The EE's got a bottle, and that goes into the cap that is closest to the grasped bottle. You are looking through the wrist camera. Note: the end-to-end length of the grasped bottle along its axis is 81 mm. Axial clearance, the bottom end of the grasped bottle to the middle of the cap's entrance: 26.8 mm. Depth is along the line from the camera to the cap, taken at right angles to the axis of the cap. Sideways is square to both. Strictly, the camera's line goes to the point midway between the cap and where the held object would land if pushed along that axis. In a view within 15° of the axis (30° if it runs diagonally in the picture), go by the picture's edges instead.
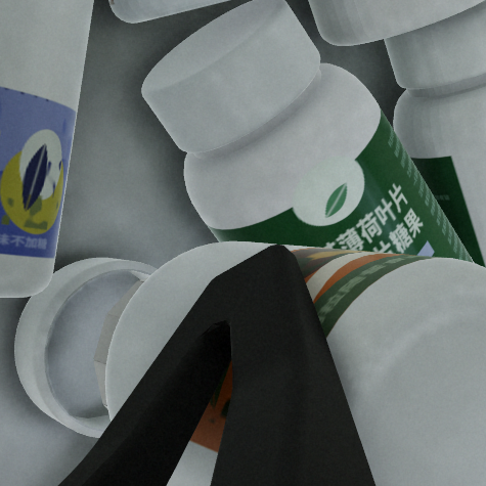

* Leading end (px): [174, 354]
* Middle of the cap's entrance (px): [122, 350]
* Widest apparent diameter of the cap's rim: 162 px
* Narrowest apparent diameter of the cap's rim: 141 px
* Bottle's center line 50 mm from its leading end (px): [323, 398]
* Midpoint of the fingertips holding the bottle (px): [355, 353]
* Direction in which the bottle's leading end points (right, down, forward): [-0.58, -0.01, 0.81]
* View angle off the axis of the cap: 28 deg
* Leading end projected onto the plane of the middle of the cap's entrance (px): [115, 335]
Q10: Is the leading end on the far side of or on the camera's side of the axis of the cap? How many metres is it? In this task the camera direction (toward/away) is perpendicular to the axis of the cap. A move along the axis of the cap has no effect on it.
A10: Camera's side, 0.003 m
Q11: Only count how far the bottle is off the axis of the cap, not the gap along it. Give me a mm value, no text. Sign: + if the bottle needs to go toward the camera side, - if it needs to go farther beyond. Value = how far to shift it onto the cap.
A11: -3
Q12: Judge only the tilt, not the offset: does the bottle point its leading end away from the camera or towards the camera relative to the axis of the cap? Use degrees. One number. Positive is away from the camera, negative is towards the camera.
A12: 1
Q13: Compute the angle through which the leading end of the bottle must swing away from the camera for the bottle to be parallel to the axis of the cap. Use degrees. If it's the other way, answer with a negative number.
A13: -1
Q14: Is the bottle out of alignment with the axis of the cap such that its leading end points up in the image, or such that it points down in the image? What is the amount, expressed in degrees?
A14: Down, 1 deg
